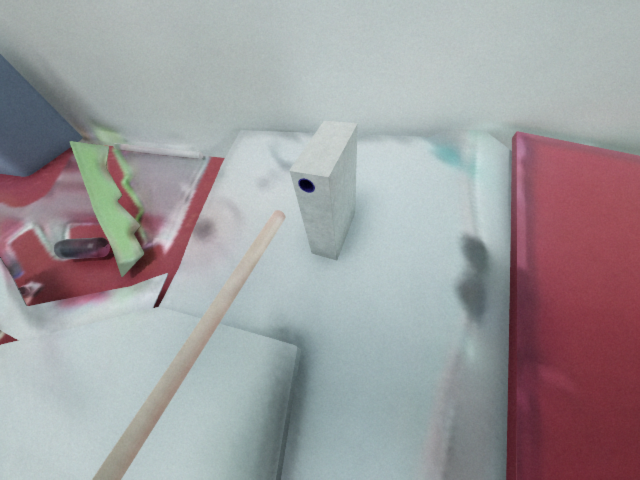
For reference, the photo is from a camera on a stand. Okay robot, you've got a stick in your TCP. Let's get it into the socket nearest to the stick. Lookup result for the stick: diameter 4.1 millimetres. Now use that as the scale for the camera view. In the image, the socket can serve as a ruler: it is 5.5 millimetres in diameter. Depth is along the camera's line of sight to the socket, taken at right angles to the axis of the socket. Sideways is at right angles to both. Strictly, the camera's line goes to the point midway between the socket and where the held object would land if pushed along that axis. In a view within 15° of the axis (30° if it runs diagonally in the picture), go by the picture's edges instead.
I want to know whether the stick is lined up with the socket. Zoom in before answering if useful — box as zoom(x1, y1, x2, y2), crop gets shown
zoom(200, 140, 350, 290)
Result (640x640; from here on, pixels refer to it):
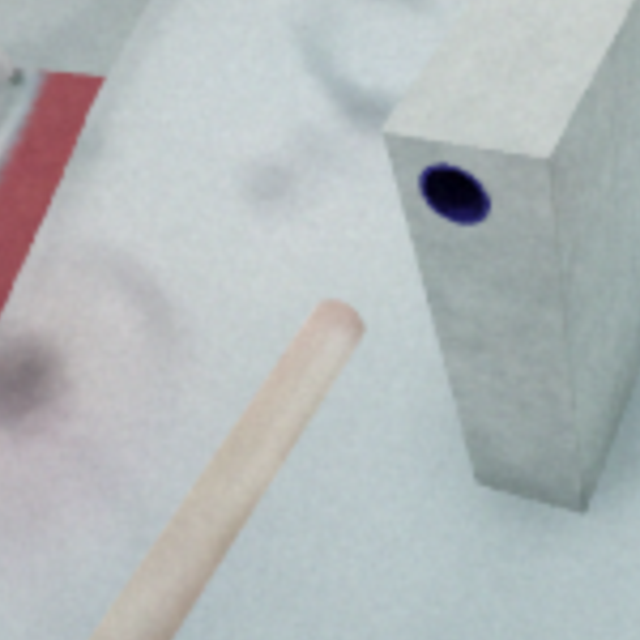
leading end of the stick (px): [343, 315]
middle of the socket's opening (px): [454, 195]
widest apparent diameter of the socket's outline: 66 px
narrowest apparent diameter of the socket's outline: 43 px
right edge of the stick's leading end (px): [367, 330]
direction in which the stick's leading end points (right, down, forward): [0.37, -0.77, 0.51]
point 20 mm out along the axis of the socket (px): [348, 371]
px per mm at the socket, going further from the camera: 7.8
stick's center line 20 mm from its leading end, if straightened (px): [202, 538]
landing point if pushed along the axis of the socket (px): [431, 175]
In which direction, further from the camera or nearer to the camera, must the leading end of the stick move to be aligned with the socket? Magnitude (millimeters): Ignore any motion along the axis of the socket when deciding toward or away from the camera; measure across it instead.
further, 0.5 mm
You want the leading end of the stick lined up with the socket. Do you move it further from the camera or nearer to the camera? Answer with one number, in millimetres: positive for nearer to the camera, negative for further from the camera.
-0.5
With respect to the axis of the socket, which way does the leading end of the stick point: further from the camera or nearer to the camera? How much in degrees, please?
0 degrees
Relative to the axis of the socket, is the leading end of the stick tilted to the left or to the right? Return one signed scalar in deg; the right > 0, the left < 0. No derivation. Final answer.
1
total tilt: 1 degree
